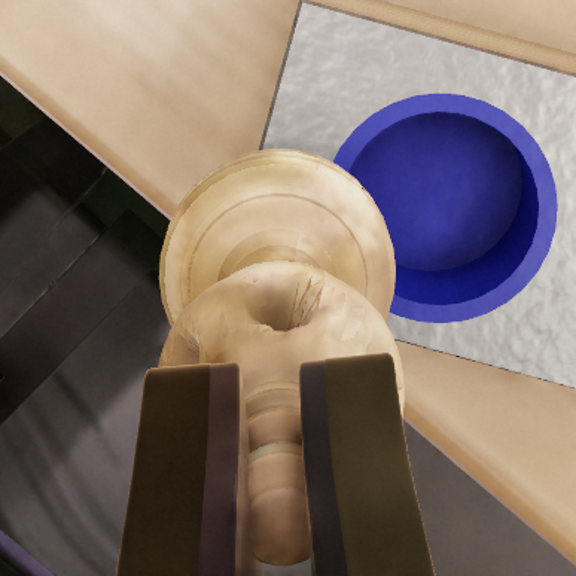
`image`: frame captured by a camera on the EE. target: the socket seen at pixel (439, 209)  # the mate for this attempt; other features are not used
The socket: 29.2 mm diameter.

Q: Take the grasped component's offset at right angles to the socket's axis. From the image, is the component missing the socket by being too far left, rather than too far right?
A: Yes
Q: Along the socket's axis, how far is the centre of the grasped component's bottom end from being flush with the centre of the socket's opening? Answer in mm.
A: 27.1 mm
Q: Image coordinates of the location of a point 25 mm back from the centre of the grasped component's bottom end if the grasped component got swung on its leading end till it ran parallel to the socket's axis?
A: (264, 335)
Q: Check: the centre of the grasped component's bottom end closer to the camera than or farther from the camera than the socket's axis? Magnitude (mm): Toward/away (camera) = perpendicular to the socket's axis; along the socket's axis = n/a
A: 2.5 mm closer
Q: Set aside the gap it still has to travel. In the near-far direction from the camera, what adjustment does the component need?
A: Move it farther from the camera.
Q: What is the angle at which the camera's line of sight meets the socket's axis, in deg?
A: 16
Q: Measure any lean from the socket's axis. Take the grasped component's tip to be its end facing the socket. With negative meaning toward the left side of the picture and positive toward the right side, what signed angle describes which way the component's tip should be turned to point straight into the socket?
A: +3°
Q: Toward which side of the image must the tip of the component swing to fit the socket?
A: Right
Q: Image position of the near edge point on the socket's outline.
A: (433, 111)
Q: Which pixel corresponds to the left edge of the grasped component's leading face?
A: (164, 269)
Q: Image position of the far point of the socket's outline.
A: (446, 305)
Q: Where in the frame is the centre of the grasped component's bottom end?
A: (277, 260)
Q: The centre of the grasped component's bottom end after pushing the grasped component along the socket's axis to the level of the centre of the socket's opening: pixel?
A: (287, 202)
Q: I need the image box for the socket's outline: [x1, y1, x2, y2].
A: [341, 112, 538, 304]
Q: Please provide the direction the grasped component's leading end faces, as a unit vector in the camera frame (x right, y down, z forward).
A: [-0.04, -0.03, 1.00]
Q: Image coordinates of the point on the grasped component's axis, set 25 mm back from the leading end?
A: (276, 321)
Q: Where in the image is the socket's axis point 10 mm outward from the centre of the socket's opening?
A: (445, 228)
